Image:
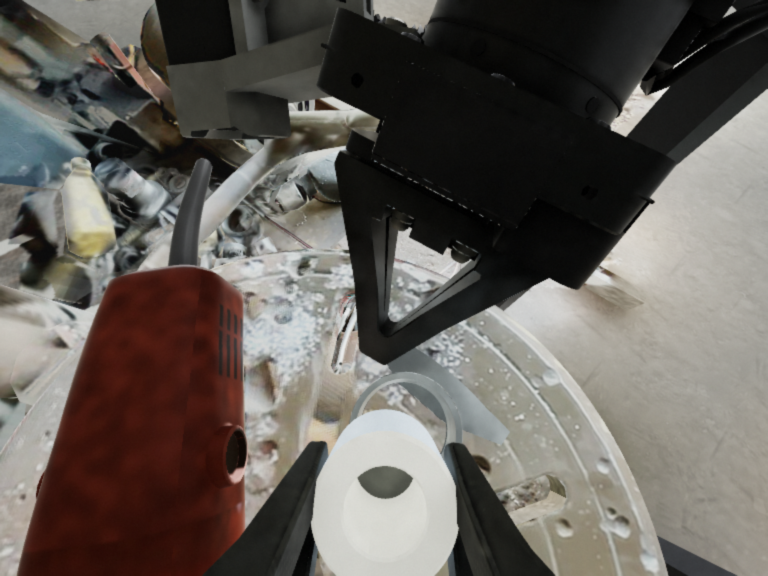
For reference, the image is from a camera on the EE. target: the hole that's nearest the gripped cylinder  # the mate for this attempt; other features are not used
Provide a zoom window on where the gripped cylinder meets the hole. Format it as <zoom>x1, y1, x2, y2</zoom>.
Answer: <zoom>180, 226, 530, 576</zoom>
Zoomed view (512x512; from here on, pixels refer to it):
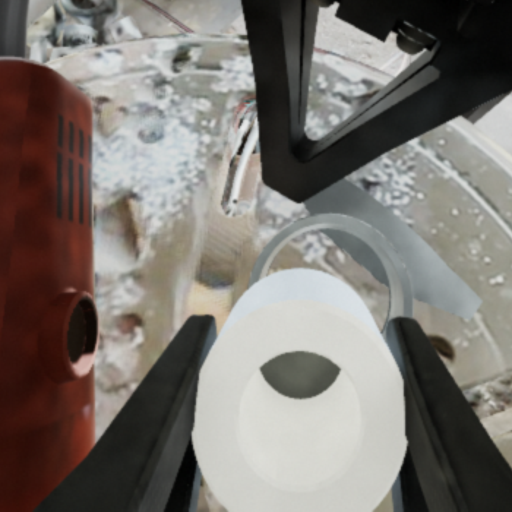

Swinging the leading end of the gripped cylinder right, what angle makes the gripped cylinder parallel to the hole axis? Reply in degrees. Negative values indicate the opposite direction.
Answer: 1

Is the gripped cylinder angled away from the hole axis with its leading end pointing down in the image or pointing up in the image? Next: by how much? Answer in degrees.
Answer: up, 9 deg

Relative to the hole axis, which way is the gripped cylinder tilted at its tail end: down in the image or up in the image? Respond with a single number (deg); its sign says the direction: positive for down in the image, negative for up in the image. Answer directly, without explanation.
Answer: 9

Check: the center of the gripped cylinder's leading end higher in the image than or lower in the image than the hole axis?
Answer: lower

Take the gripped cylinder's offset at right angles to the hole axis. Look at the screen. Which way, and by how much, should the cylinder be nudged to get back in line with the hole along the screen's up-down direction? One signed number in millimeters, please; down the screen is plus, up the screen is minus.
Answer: -10 mm
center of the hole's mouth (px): (329, 299)
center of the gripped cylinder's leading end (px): (300, 349)
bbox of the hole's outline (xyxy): [256, 222, 403, 382]
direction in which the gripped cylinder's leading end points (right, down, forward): [0.01, 0.18, 0.98]
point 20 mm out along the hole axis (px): (333, 306)
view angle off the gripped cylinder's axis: 17 deg

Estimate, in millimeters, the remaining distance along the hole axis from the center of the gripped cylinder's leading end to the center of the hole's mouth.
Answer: Hard to tell from nearly end-on: roughly 0 to 12 mm. A side view would settle it.
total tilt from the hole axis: 9 deg
